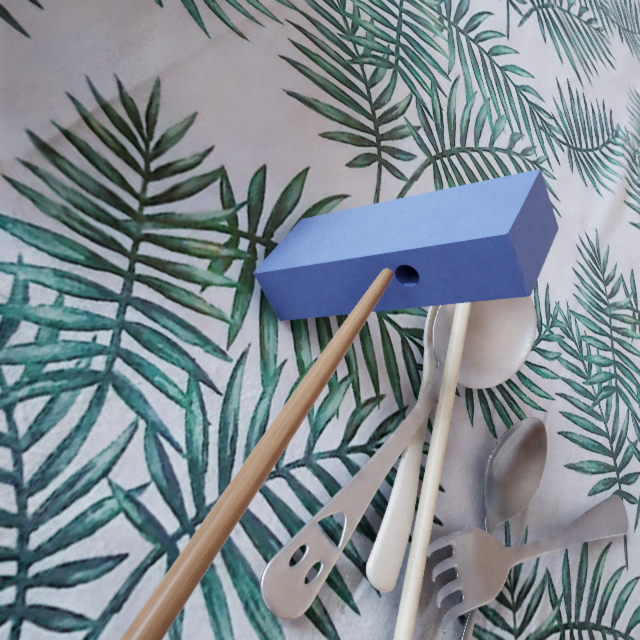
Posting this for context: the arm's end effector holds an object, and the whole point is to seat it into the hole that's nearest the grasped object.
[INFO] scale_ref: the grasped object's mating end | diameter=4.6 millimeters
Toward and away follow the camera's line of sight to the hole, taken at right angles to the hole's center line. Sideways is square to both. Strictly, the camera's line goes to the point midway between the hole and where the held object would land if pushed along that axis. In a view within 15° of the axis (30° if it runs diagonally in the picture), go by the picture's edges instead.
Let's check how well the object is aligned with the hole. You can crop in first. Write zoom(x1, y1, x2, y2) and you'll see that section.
zoom(330, 190, 460, 320)
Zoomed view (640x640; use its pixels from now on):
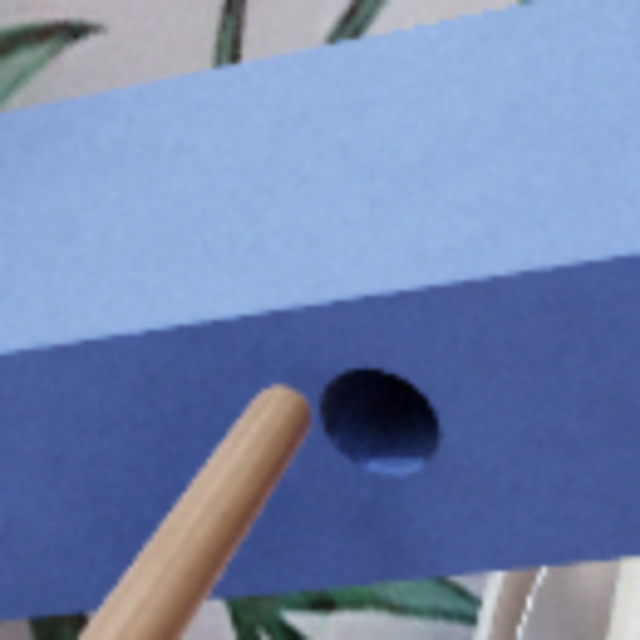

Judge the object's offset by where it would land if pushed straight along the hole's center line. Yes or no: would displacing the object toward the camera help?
No

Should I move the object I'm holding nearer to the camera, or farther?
I should move it farther.

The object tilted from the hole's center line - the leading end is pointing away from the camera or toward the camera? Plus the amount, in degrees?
away, 4.5 deg

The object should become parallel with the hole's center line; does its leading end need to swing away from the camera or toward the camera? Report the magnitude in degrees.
toward, 4.5 deg

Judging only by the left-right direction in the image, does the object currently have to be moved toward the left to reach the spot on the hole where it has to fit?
No

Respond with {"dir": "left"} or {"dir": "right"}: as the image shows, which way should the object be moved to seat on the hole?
{"dir": "right"}

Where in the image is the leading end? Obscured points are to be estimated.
(287, 406)

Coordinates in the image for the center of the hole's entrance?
(379, 422)

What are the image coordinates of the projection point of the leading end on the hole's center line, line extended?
(355, 460)

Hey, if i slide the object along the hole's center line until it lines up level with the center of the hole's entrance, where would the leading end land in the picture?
(313, 369)
